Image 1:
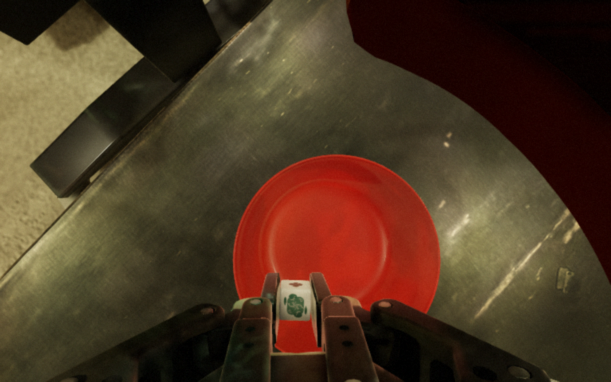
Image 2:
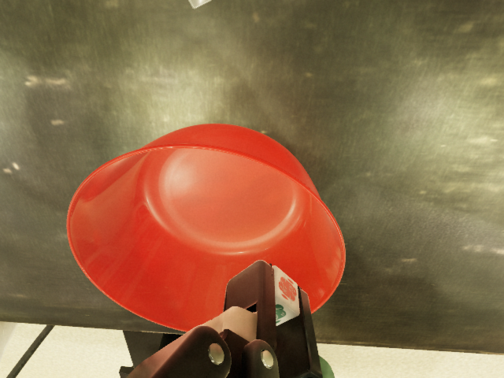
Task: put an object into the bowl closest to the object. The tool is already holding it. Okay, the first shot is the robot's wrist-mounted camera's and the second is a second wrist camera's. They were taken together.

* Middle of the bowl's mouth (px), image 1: x=337, y=259
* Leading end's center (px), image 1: x=294, y=294
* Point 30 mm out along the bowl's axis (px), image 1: x=346, y=271
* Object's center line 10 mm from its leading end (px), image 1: x=295, y=301
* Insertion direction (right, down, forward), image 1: [-0.04, 0.03, 1.00]
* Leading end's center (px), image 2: x=272, y=281
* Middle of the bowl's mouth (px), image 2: x=204, y=263
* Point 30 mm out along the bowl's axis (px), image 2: x=188, y=327
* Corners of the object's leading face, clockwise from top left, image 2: x=246, y=279, x=275, y=263, x=298, y=283, x=269, y=298
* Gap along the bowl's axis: 3.4 mm
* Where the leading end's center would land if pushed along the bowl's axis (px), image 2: x=272, y=275
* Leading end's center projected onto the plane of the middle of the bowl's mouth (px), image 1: x=294, y=292
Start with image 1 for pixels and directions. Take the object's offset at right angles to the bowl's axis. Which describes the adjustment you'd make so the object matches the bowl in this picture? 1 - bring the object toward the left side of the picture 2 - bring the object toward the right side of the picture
2
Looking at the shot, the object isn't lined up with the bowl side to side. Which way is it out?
Left
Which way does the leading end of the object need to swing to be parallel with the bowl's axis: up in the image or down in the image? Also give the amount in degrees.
4.1 degrees down
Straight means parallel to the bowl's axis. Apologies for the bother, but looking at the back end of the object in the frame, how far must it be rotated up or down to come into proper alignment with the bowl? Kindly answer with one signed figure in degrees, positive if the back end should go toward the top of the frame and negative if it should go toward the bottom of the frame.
+4.1°
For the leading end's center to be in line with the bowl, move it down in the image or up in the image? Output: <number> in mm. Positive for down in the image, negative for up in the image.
-17.8
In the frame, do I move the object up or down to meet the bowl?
up
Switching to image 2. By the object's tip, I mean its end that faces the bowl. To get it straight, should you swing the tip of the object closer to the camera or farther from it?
closer
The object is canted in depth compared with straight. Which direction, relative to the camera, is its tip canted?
Away from the camera
